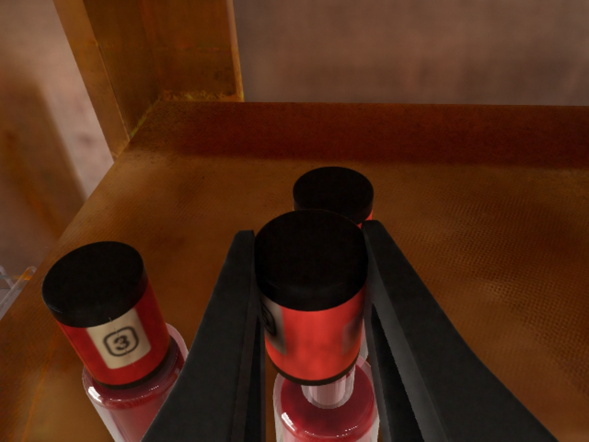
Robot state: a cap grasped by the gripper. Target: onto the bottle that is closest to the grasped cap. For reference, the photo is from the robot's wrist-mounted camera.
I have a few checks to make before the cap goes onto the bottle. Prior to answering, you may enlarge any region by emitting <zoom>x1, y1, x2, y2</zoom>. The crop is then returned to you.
<zoom>170, 200, 410, 440</zoom>
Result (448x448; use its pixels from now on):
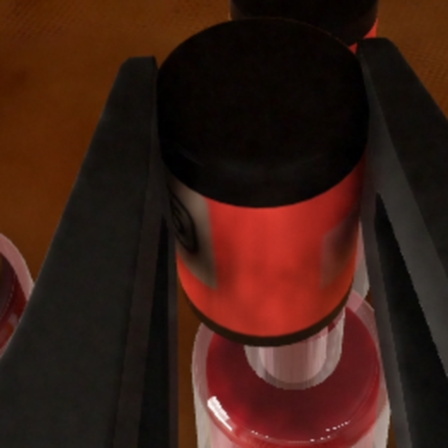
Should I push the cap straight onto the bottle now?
Not yet. Move the cap 3.4 mm right and 1.4 mm toward the camera. Then slide it straight on.
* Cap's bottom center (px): x=266, y=265
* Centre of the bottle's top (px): x=293, y=295
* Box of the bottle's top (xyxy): [241, 251, 346, 344]
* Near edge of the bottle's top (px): x=294, y=344
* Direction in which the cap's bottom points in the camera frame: [0.05, 0.74, 0.67]
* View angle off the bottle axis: 32 degrees
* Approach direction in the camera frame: [0.04, 0.76, 0.65]
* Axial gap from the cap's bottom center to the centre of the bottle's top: 4.3 mm
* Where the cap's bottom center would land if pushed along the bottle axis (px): x=266, y=285
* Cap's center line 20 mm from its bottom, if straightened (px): x=264, y=158
